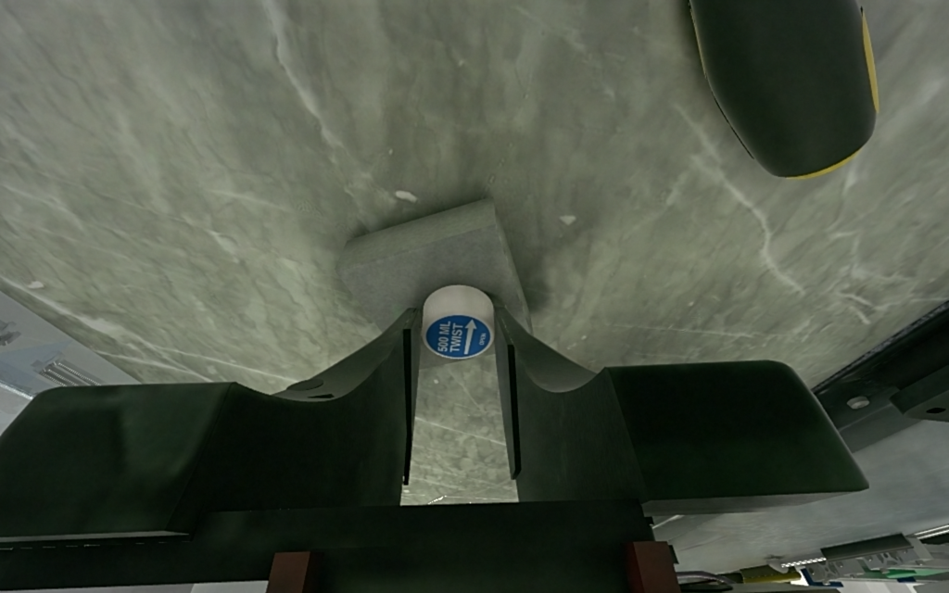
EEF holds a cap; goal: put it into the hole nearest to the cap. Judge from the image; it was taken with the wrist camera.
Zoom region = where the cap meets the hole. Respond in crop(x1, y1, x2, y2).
crop(370, 200, 570, 400)
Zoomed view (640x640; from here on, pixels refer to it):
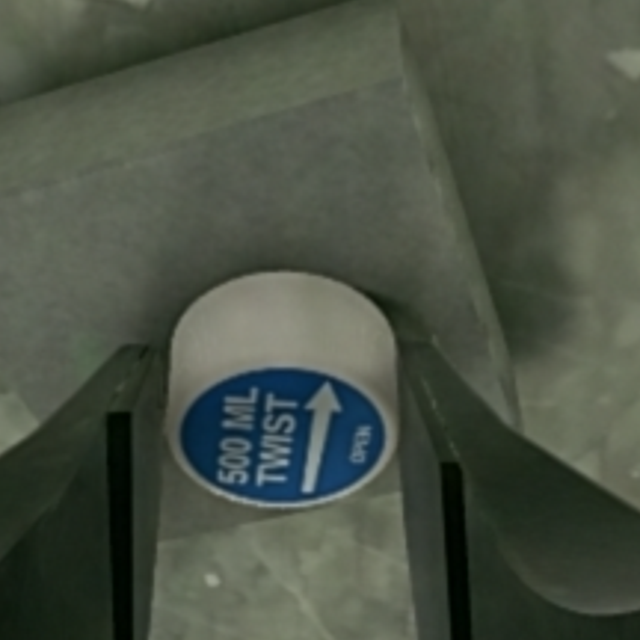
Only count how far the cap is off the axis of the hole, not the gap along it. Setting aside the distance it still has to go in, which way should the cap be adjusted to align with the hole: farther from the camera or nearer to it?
Farther
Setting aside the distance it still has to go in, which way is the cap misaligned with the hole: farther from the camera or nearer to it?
Nearer
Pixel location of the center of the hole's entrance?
[329, 369]
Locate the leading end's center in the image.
[283, 355]
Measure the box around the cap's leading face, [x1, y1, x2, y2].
[172, 271, 394, 428]
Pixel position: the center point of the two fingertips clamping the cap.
[282, 336]
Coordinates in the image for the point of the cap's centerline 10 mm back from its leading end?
[283, 410]
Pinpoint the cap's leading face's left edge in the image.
[172, 355]
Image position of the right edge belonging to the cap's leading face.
[395, 355]
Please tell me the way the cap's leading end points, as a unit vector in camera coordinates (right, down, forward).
[-0.02, -0.68, 0.74]
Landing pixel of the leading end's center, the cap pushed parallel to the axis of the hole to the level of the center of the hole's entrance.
[284, 341]
